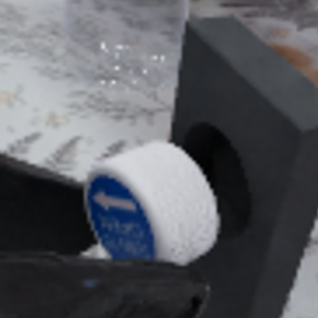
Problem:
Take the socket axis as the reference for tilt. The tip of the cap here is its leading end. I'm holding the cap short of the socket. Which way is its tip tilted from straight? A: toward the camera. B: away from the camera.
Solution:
B
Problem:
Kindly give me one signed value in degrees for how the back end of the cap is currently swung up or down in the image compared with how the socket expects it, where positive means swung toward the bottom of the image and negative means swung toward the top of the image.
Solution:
+7°
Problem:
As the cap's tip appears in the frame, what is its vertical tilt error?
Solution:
Tip tilted up
